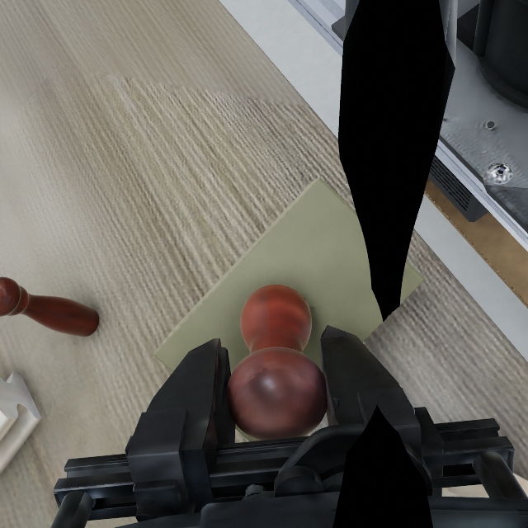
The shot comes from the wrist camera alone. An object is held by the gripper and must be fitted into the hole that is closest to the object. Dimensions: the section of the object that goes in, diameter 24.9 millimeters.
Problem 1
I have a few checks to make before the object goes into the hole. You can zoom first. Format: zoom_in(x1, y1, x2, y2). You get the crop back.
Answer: zoom_in(150, 220, 410, 480)
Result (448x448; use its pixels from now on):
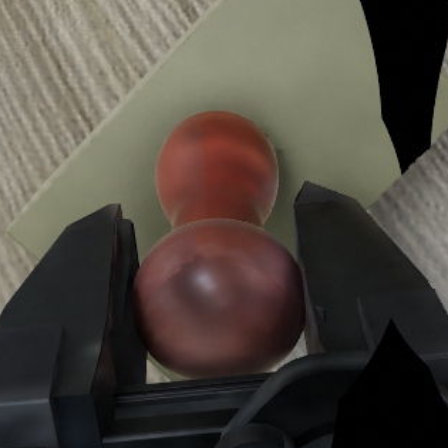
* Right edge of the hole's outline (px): (278, 170)
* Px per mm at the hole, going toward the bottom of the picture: 4.5
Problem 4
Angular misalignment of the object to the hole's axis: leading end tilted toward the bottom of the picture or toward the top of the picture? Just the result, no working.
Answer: Up
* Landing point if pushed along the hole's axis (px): (216, 154)
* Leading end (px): (216, 160)
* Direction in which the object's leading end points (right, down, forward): [0.01, -0.38, 0.92]
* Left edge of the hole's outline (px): (157, 170)
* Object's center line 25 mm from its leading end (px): (217, 225)
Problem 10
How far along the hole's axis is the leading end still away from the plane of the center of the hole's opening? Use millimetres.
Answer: Can't tell exactly from nearly end-on: about 0 to 18 mm. A look from the side would settle it.
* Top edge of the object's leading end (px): (216, 108)
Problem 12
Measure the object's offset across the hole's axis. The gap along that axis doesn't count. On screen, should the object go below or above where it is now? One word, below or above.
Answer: below
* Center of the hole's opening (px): (217, 170)
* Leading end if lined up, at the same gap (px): (218, 177)
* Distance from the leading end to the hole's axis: 4 mm
